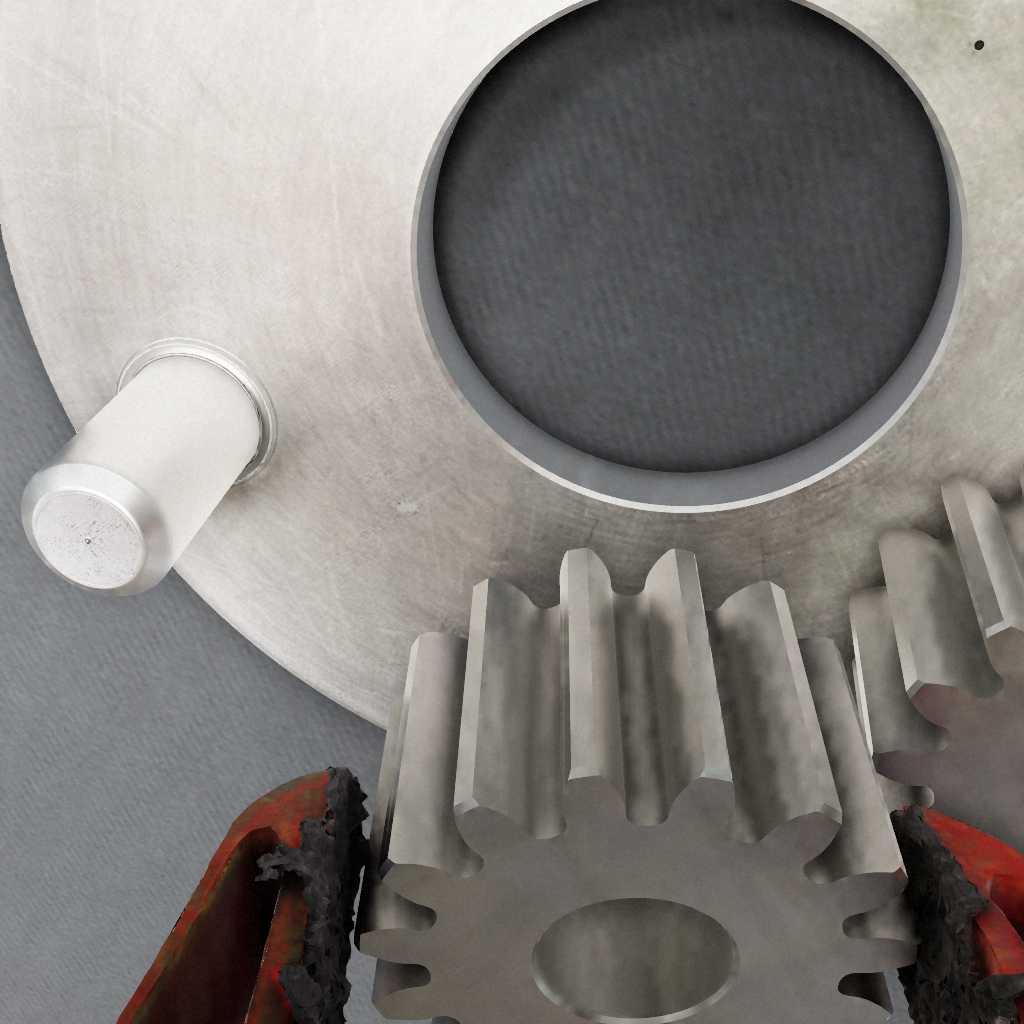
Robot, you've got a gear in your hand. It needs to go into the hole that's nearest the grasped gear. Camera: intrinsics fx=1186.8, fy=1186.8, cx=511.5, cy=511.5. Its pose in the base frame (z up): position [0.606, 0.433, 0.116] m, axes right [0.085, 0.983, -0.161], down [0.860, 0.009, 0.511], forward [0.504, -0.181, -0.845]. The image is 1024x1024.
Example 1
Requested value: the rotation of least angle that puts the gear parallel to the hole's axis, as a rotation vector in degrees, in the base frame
[7, -4, 0]

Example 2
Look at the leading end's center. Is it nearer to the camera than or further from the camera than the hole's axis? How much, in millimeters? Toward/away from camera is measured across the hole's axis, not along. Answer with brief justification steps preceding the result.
Leading end at (619, 727), hole at (678, 276)
Gap along the axis ≈ 23.5 mm
Pushed straight in, it lands at (637, 585)
Its miss has a component of 309.7 px further from the camera
Scale that way ≈ 8.71 px/mm
Offset = 309.7 / 8.71 = 35.6 mm
Final answer: further, 35.6 mm

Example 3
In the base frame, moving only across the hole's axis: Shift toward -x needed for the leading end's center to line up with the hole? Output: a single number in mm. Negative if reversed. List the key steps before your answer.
Move to the right ≈ 0.2 mm, along [0.13, 0.99, 0.00]
Move further from the camera ≈ -35.5 mm, along [0.99, -0.13, 0.00]
x: 0.2 × 0.13 + -35.5 × 0.99 = -35.1 mm
Final answer: 35.1

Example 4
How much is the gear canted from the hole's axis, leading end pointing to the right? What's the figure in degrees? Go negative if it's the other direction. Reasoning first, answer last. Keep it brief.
Leading end at (619, 727)
20 mm back along its center line: (631, 908)
If it were straight, that would be at (598, 896)
The difference has a component of 34.3 px to the right
At about 12.77 px/mm, that's 34.3 / 12.77 = 2.7 mm
Its rear end leans asin(2.7 / 20) = 8° that way, so its leading end points to the left
Final answer: -8

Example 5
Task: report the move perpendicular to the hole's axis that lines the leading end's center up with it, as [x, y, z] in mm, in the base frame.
[-35.2, 4.9, 0.0]

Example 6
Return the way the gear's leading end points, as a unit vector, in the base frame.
[-0.07, -0.13, -0.99]

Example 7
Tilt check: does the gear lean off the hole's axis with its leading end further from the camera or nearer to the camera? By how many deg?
nearer, 3 degrees

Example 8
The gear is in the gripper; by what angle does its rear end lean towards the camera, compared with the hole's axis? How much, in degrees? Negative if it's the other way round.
-3

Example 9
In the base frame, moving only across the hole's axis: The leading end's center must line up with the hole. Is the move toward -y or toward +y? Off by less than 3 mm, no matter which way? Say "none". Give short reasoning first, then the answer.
Move to the right ≈ 0.2 mm, along [0.13, 0.99, 0.00]
Move further from the camera ≈ -35.5 mm, along [0.99, -0.13, 0.00]
y: 0.2 × 0.99 + -35.5 × -0.13 = 4.8 mm
Final answer: +y

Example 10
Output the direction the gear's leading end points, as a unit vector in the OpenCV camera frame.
[0.03, -0.56, 0.83]
